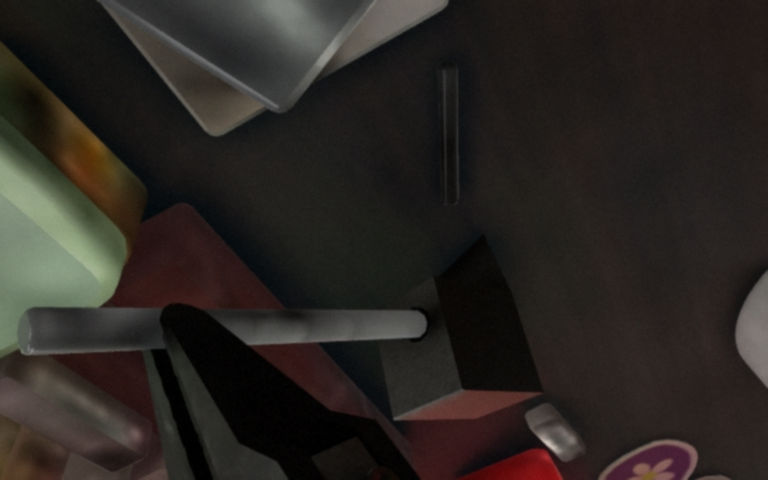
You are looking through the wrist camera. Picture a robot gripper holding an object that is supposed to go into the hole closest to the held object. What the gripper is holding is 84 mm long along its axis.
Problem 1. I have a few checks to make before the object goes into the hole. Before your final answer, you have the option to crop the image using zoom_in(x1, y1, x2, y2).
zoom_in(280, 230, 460, 410)
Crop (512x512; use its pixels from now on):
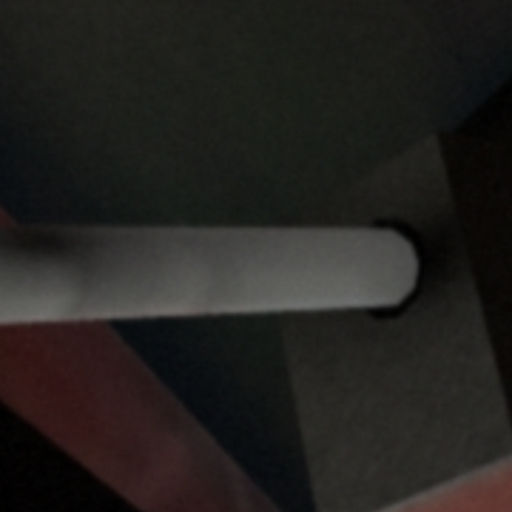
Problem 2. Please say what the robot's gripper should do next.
Tilt the object's tail end 5 degrees toward the top of the picture and 6 degrees further from the camera, pivoting on its leading end. Shift the object 2.4 mm further from the camera. Then push it straight in.
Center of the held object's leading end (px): (391, 267)
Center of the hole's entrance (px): (387, 267)
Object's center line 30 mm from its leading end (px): (128, 272)
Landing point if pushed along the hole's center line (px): (407, 269)
